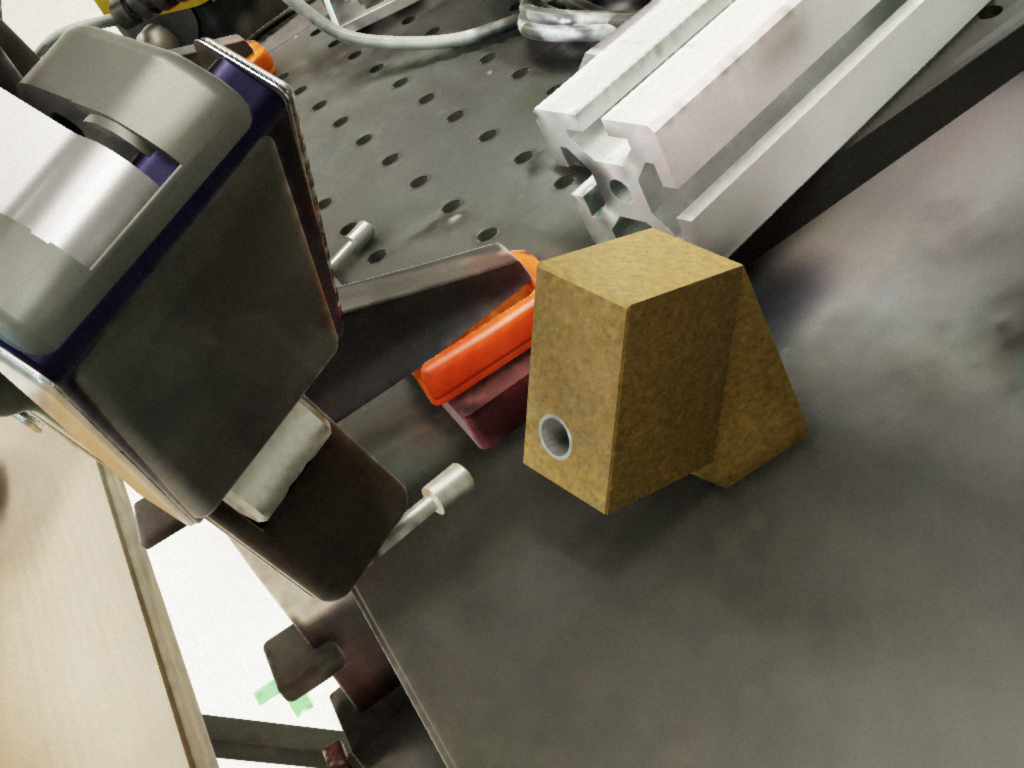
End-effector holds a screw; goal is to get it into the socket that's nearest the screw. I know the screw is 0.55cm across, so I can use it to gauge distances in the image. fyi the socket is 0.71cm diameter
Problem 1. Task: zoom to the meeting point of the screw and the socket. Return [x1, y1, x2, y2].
[330, 290, 610, 570]
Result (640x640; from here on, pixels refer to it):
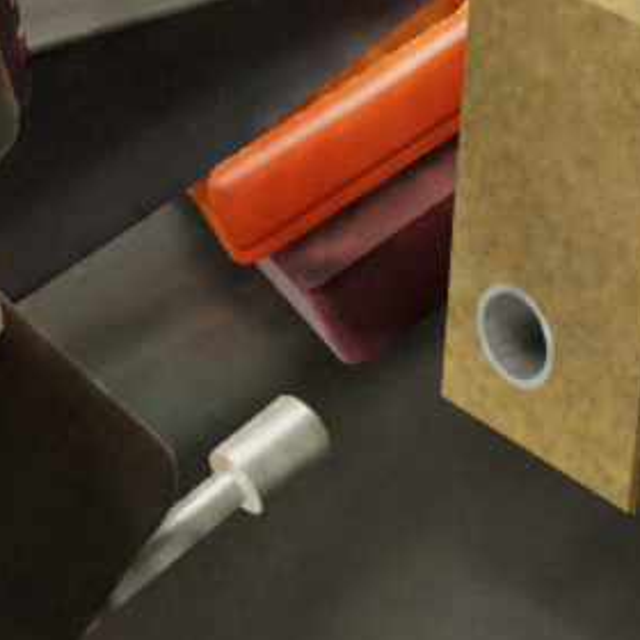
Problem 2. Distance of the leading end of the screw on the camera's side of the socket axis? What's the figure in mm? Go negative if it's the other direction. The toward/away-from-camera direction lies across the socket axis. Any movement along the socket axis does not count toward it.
-0.4
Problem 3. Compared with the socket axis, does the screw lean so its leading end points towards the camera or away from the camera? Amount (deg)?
Towards, 13 deg
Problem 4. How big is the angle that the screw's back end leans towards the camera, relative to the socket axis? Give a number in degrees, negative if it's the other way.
-13
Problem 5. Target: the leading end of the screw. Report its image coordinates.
(307, 423)
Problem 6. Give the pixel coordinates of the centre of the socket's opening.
(514, 336)
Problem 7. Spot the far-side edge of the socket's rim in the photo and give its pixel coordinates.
(488, 347)
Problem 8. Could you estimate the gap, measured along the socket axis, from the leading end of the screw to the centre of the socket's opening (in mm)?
20.8 mm
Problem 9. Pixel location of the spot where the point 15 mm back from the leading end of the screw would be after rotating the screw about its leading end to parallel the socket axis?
(143, 493)
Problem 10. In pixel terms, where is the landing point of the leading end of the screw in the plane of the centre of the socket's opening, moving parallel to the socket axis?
(511, 336)
